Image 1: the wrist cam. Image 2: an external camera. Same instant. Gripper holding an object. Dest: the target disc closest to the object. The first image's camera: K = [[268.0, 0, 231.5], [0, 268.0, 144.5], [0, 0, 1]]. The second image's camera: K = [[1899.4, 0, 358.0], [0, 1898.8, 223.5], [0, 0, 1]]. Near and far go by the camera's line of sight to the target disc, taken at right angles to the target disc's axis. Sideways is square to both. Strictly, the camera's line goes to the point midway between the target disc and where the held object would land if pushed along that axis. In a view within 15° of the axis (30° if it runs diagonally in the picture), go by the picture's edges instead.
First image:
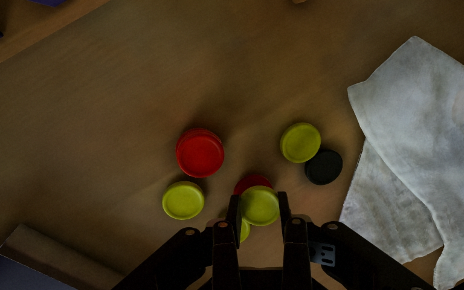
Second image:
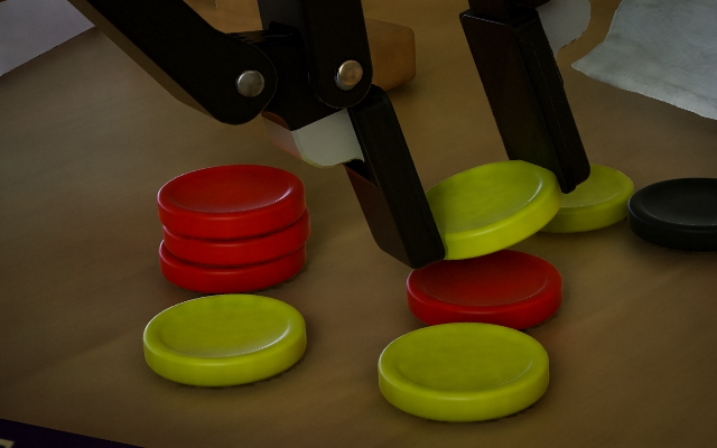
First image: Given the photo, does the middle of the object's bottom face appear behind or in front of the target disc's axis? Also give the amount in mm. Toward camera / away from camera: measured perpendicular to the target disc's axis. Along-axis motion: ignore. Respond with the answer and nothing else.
0.6 mm behind
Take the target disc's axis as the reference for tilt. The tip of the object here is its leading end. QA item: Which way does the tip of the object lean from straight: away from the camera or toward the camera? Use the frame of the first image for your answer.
The tip leans 9.6° away from the camera.
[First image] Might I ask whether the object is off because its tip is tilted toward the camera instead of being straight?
No
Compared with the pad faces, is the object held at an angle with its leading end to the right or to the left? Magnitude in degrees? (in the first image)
Hard to tell from this view: somewhere between 18.0° left and 13.0° right. I'd look again from closer, or from another side.
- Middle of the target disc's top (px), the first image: (254, 195)
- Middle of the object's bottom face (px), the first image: (259, 204)
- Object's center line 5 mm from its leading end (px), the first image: (259, 207)
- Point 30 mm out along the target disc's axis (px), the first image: (265, 218)
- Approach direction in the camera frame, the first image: [-0.19, -0.36, 0.91]
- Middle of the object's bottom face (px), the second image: (487, 221)
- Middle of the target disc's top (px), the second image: (484, 277)
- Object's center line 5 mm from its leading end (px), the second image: (479, 199)
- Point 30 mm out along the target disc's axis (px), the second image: (480, 138)
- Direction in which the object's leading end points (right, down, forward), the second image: [0.32, 0.86, 0.39]
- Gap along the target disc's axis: 12.2 mm
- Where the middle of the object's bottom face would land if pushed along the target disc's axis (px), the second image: (488, 276)
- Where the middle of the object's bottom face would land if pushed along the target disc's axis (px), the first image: (255, 195)
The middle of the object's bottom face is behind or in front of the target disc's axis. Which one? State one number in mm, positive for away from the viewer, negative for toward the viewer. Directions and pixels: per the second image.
0.2
